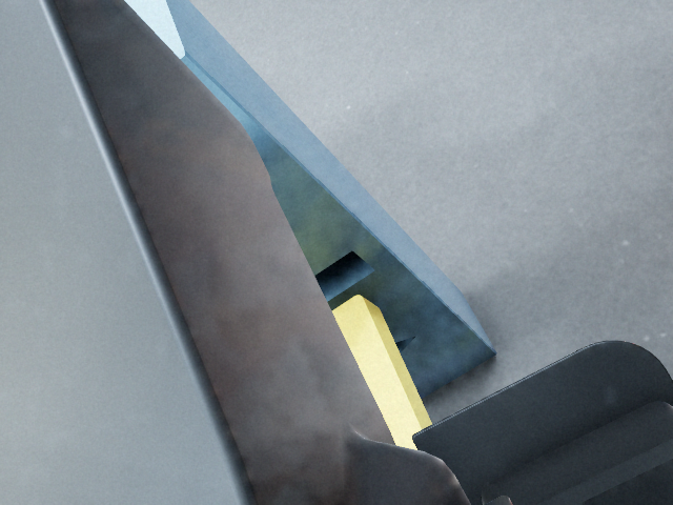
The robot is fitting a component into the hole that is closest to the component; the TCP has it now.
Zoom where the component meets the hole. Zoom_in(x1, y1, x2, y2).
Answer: zoom_in(210, 180, 450, 420)
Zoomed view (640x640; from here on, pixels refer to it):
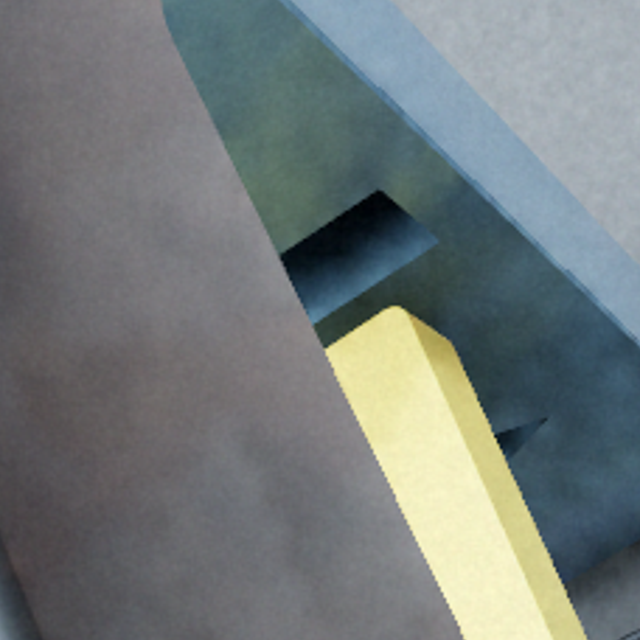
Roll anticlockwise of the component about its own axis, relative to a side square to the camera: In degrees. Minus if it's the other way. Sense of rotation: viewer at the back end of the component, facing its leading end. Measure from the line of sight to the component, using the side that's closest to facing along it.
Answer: 21
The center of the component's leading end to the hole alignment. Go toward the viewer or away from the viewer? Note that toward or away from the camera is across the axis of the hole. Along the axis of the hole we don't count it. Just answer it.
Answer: Toward
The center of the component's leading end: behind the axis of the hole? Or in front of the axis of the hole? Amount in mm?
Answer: 13.0 mm behind
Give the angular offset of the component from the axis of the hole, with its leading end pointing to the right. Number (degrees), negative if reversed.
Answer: 1
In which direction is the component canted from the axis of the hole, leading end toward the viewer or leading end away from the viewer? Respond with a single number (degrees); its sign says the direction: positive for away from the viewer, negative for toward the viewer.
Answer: -1
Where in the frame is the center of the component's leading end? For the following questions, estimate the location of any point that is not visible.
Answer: (321, 380)
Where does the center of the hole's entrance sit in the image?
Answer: (288, 296)
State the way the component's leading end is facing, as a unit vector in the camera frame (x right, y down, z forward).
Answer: [-0.34, -0.76, 0.55]
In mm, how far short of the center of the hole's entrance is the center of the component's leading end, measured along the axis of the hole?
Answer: 2.4 mm
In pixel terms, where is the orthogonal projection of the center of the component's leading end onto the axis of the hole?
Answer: (297, 316)
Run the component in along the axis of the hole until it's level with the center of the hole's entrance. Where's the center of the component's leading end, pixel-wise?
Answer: (313, 360)
